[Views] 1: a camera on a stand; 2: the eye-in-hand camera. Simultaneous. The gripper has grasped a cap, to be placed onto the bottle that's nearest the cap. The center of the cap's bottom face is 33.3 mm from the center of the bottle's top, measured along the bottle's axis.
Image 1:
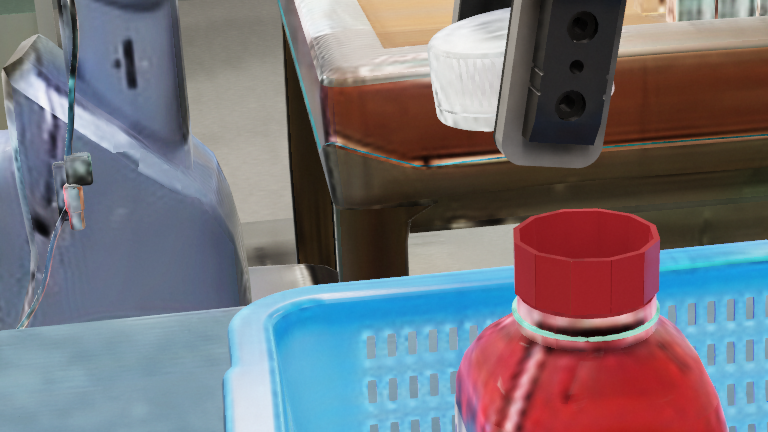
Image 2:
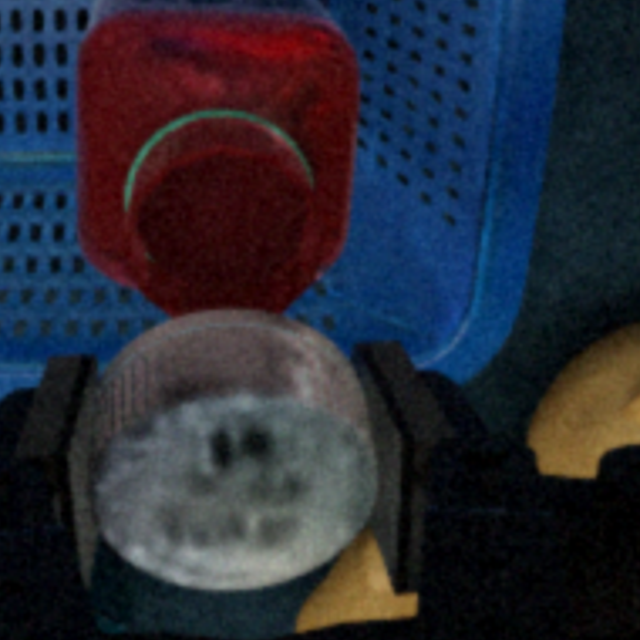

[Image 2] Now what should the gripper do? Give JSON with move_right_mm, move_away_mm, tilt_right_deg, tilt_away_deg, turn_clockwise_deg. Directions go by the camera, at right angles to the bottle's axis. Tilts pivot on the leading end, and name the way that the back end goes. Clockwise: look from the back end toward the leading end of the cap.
{"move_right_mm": 2.7, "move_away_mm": -13.6, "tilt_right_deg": 1, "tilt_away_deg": -8, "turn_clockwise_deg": 0}
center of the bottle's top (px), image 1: [585, 233]
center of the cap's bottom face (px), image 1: [524, 99]
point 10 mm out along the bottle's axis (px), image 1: [585, 193]
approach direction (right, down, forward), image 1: [0.05, 0.94, 0.35]
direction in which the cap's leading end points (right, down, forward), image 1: [0.18, 0.91, 0.37]
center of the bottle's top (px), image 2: [225, 241]
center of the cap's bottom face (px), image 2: [227, 420]
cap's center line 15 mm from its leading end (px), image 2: [233, 494]
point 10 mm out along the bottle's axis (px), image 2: [228, 267]
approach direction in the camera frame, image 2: [-0.03, -0.45, 0.89]
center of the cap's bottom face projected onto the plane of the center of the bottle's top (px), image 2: [217, 314]
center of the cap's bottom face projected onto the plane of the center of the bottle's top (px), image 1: [526, 237]
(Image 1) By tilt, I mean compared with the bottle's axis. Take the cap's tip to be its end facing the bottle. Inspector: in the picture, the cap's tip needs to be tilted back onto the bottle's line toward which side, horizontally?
Left
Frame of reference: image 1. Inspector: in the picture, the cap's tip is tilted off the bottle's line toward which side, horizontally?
Right
